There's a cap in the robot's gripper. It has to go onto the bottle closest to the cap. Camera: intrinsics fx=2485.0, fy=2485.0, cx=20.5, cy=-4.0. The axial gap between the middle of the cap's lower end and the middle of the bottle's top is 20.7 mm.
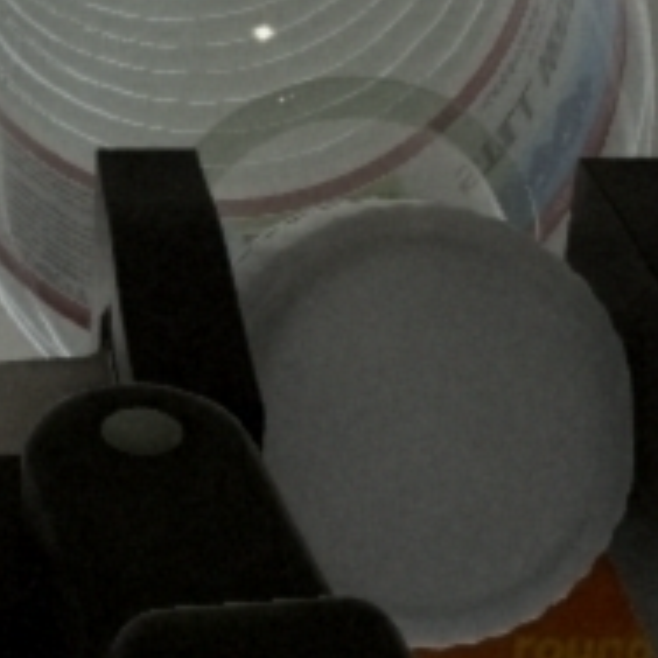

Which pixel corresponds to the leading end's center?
(383, 405)

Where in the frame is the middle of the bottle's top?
(345, 264)

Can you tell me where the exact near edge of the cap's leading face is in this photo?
(306, 210)

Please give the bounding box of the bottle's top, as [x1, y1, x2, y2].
[149, 83, 541, 436]

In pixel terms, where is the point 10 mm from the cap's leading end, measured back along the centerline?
(410, 419)

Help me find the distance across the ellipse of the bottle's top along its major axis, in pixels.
396 px

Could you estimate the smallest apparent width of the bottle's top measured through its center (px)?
349 px

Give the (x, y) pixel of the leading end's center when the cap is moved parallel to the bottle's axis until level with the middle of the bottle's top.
(339, 268)

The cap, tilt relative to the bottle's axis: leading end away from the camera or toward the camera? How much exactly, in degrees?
away, 23°

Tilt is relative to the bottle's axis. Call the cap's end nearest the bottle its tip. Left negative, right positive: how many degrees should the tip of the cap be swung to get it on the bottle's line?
8°

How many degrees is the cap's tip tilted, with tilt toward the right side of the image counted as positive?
-8°
